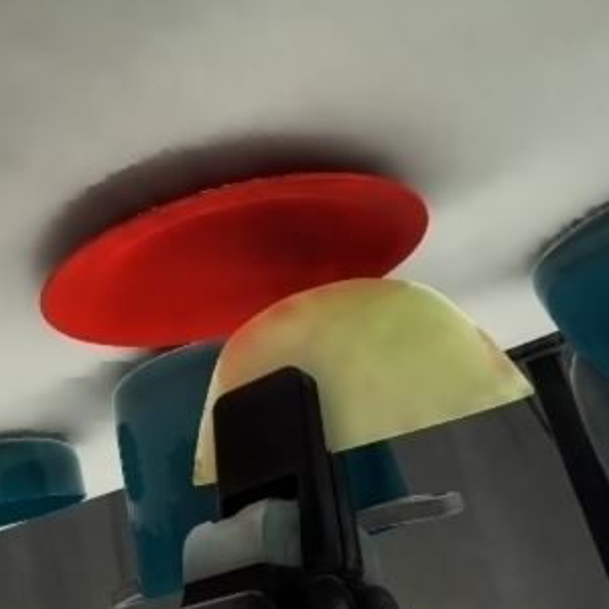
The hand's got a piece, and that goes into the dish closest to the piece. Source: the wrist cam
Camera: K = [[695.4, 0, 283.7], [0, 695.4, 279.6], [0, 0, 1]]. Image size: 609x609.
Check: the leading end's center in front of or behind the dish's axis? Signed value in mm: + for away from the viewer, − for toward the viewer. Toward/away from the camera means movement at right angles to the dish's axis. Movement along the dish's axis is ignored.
-1.4
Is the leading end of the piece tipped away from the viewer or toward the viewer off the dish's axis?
toward
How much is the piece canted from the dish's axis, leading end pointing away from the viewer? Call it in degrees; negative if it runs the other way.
-6.4
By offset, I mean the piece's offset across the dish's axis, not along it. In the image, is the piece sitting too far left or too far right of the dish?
Right
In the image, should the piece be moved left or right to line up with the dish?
Left
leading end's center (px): (320, 297)
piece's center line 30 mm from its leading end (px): (354, 415)
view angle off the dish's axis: 70.0°
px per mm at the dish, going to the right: 3.9
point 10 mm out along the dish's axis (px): (247, 314)
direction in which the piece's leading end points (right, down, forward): [-0.26, -0.94, 0.22]
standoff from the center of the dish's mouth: 11.3 mm
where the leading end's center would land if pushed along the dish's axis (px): (307, 256)
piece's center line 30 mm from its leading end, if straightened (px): (356, 413)
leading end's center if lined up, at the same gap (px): (248, 319)
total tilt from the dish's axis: 6.5°
